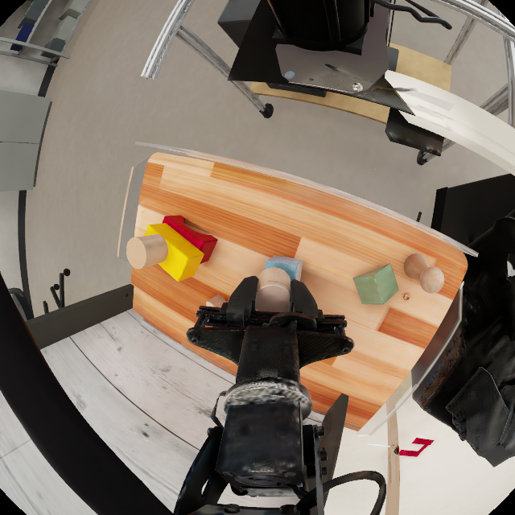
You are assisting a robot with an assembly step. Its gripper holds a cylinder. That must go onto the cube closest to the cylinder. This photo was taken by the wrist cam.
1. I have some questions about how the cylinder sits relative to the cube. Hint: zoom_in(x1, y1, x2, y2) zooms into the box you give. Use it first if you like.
zoom_in(230, 220, 330, 320)
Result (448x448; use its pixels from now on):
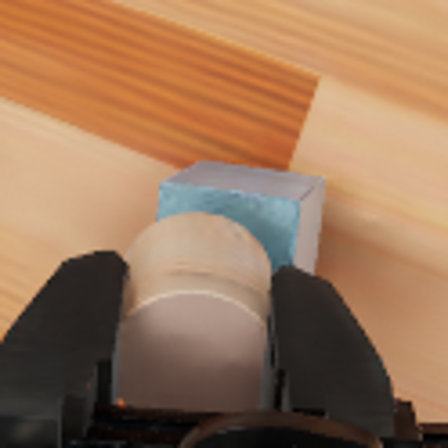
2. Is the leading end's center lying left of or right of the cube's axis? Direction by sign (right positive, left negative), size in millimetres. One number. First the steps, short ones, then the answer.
Leading end at [196, 279], cube at [221, 263]
Gap along the axis ≈ 10.3 mm
Pushed straight on, it lands at [211, 265]
Its miss has a component of 9.6 px left
Scale that way ≈ 4.81 px/mm
Offset = 9.6 / 4.81 = 2.0 mm
Final answer: -2.0
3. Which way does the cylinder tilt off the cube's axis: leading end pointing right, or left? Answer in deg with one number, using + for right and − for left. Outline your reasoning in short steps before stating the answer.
Leading end at [196, 279]
30 mm back along its center line: [192, 364]
If it were straight, that would be at [143, 327]
The difference has a component of 46.1 px right
At about 5.73 px/mm, that's 46.1 / 5.73 = 8.0 mm
Its rear end leans asin(8.0 / 30) = 15° that way, so its leading end points left
Final answer: -15
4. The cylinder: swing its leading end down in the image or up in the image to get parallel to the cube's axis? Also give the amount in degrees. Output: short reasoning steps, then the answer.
Leading end at [196, 279]
30 mm back along its center line: [192, 364]
If it were straight, that would be at [143, 327]
The difference has a component of 35.5 px down in the image
At about 5.55 px/mm, that's 35.5 / 5.55 = 6.4 mm
Its rear end leans asin(6.4 / 30) = 12° that way, so its leading end points up in the image
Final answer: Down, 12 degrees
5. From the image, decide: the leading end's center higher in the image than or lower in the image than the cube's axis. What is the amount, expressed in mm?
Lower, 0.5 mm
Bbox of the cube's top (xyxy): [146, 179, 301, 347]
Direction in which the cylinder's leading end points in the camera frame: [0.08, -0.39, 0.92]
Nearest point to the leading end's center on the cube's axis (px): [206, 277]
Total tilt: 20 degrees
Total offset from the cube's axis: 2.1 mm
